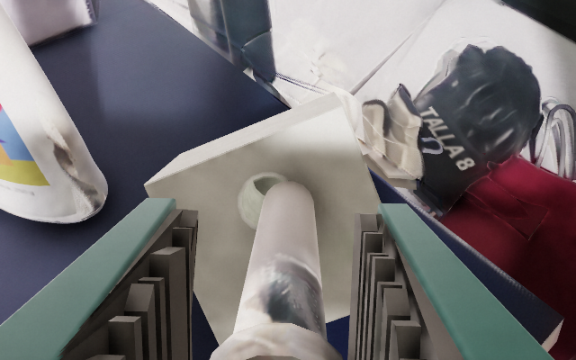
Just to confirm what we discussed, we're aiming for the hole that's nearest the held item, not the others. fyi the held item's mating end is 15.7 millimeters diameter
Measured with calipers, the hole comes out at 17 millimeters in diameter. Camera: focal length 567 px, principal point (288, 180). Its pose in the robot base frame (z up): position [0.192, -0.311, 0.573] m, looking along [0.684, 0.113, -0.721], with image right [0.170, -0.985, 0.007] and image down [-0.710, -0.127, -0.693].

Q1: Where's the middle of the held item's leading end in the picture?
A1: (288, 205)
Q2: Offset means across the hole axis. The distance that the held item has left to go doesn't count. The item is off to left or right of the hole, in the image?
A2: Right
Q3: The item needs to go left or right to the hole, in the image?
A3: Left
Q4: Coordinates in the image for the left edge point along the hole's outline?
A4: (241, 198)
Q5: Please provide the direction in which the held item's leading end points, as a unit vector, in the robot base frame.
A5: [0.83, 0.12, -0.54]
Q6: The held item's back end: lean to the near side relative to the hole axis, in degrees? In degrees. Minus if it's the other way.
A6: 0
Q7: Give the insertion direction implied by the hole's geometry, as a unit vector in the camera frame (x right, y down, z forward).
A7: [0.03, -0.22, 0.97]
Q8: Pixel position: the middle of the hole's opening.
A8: (268, 202)
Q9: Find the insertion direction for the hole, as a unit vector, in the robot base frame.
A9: [0.83, 0.11, -0.55]
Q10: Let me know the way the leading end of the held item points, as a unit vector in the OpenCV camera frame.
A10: [0.02, -0.23, 0.97]
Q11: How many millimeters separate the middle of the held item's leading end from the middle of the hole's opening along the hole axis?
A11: 1.4 mm
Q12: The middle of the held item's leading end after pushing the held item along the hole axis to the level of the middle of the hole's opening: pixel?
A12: (288, 204)
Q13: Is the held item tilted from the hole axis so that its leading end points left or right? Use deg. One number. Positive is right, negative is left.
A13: -1
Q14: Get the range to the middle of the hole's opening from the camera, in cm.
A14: 17.9 cm
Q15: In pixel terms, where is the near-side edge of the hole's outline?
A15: (272, 176)
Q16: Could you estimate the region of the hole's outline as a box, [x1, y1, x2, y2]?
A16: [241, 176, 295, 228]
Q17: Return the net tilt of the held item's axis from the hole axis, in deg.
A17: 1 degree
